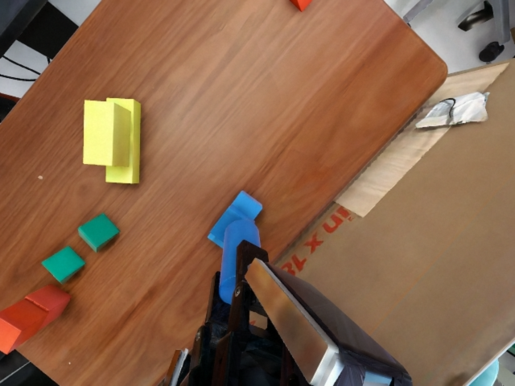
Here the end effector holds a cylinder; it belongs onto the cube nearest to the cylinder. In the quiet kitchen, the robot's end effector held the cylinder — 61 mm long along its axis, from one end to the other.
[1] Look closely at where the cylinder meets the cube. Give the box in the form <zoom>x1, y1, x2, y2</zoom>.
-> <zoom>200, 170, 330, 300</zoom>
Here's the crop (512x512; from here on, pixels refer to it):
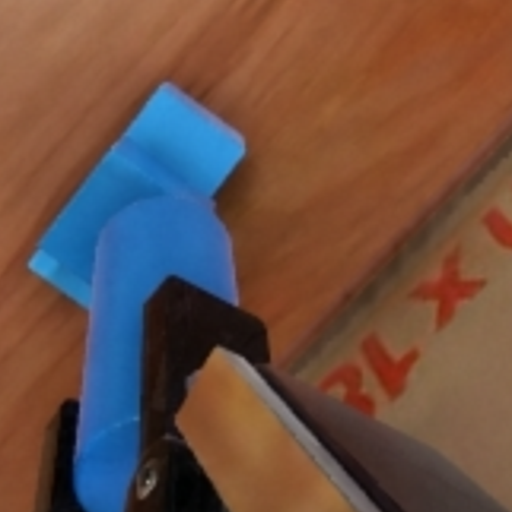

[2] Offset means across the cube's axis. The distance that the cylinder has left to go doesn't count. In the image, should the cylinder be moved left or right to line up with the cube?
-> Left

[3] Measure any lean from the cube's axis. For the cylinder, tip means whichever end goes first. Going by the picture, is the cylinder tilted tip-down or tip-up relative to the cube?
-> tip-up

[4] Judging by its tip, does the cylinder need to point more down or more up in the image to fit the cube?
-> down

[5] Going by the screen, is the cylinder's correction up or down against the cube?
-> The correction is up on the screen.

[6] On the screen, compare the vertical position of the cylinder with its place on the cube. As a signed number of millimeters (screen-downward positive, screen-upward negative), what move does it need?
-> -1 mm
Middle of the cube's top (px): (124, 236)
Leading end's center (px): (164, 251)
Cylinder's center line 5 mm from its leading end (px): (164, 265)
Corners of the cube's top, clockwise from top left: (110, 147), (215, 226), (139, 324), (34, 246)
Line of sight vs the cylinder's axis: 37 deg
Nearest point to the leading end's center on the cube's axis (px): (120, 245)
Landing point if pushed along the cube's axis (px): (167, 242)
